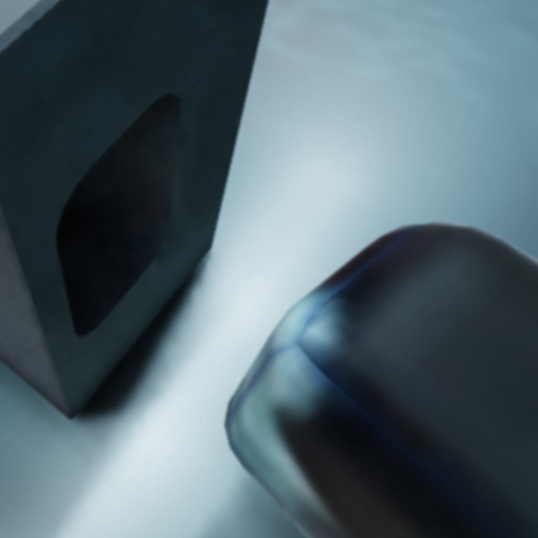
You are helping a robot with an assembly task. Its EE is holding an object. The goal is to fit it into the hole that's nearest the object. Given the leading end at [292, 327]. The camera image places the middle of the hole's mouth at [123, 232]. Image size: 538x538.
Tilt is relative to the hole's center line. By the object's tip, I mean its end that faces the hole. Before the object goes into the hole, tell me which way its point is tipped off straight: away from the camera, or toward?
Away
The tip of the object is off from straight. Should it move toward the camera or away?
toward
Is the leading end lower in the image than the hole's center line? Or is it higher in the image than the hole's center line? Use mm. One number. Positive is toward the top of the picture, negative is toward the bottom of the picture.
0.5
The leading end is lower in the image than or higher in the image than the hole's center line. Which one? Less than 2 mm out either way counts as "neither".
neither
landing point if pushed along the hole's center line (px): [118, 225]
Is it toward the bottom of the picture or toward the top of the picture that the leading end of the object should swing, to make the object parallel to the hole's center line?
down
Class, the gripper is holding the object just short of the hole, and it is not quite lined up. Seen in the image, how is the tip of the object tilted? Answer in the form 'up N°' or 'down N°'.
up 12°
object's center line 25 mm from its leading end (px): [489, 498]
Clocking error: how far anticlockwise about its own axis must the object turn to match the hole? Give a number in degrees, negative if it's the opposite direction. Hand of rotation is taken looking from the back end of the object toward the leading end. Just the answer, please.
0
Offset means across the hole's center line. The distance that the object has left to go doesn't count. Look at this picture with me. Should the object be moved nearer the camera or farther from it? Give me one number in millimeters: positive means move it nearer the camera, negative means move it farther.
-3.5 mm
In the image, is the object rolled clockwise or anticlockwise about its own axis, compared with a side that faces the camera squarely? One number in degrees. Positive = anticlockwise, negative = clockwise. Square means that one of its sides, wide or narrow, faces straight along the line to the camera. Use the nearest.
-27
